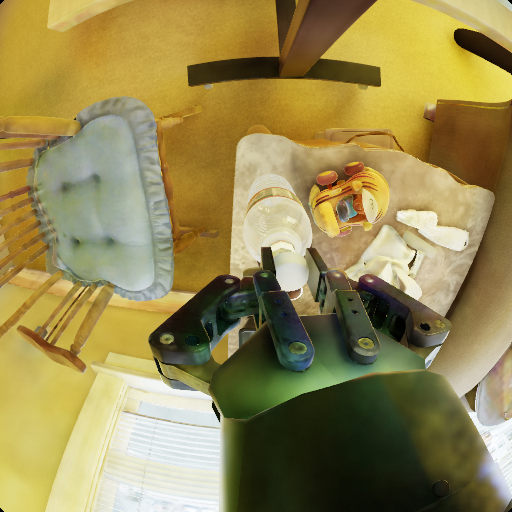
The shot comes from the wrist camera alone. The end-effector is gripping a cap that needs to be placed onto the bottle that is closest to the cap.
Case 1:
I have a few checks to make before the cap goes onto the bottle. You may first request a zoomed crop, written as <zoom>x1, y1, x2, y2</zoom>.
<zoom>230, 210, 330, 310</zoom>
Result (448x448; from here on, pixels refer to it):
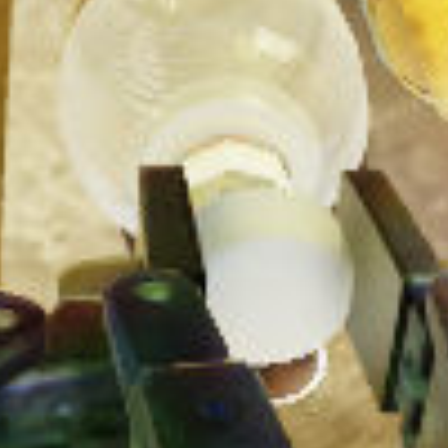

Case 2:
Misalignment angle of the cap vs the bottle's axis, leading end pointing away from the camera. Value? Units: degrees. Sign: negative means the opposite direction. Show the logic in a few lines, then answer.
Leading end at (258,259)
10 mm back along its center line: (266,300)
If it were straight, that would be at (264,294)
The difference has a component of 5.6 px farther from the camera
At about 5.45 px/mm, that's 5.6 / 5.45 = 1.0 mm
Its back end leans asin(1.0 / 10) = 6° that way, so its leading end points closer to the camera
Final answer: -6

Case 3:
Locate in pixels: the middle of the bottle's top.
(234,221)

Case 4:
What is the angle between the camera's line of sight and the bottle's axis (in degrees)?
31

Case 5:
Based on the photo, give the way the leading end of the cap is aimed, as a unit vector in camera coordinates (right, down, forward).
[-0.02, -0.57, 0.82]

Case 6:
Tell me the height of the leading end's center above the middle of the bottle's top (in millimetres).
13.0

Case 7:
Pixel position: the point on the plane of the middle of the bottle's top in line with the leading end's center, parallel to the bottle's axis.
(250,218)
